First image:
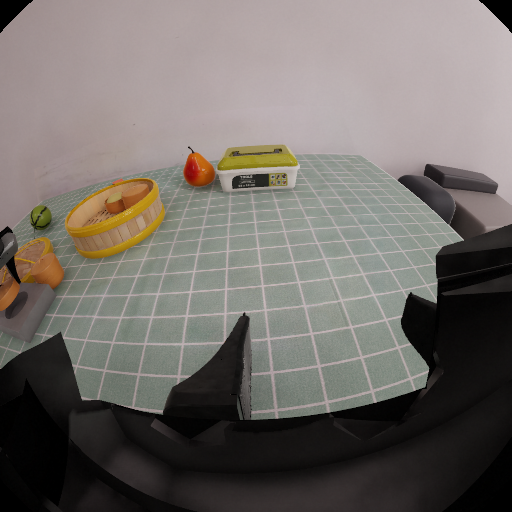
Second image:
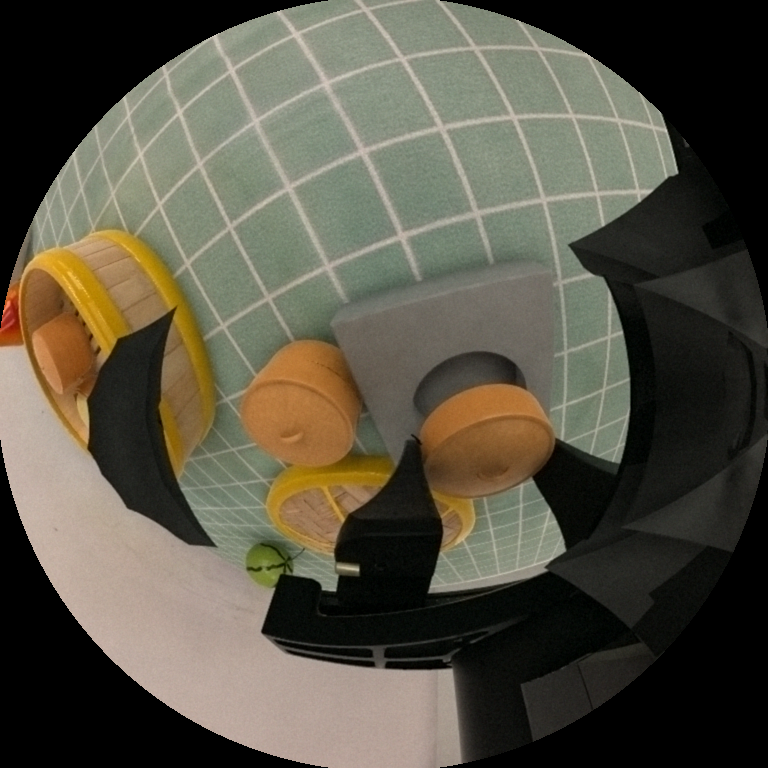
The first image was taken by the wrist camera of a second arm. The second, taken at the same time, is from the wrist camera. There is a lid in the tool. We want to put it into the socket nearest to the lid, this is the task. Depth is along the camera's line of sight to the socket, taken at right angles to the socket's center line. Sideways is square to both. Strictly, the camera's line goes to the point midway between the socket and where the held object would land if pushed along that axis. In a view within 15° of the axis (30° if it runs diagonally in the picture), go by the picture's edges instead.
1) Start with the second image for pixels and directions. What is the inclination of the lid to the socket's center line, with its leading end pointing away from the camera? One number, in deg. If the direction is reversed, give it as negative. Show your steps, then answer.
If it were straight, the lid would be seen about 49° from end-on
It's seen about 52° from end-on
Its back end leans 52 - 49 = 3° farther from the camera, so its leading end points closer to the camera
Answer: -3

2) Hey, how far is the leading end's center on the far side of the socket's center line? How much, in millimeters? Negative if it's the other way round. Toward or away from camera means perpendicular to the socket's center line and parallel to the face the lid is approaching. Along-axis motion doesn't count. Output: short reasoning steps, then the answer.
The second image: leading end at (482, 435), socket at (471, 404)
The first image: leading end at (8, 297), socket at (16, 304)
Let g be the gap along the axis, d the offset away from the second image's camera, and s the offset to the right in the second image
s ≈ 0.4 mm
In the second image it looks 15.6 mm out along the axis: 0.67 g + 0.75 d = 15.6
In the first image it looks 18.8 mm out along the axis: 0.91 g + 0.37 d - 0.17 s = 18.8
Solving: g = 19.3 mm, d = 3.6 mm
Answer: 3.6

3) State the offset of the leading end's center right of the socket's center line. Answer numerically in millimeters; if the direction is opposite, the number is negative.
0.4
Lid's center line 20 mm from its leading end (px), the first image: (1, 288)
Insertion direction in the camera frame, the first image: [0.06, 0.76, 0.64]
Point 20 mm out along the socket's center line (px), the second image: (480, 431)
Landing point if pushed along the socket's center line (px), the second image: (474, 409)
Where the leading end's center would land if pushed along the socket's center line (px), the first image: (15, 304)
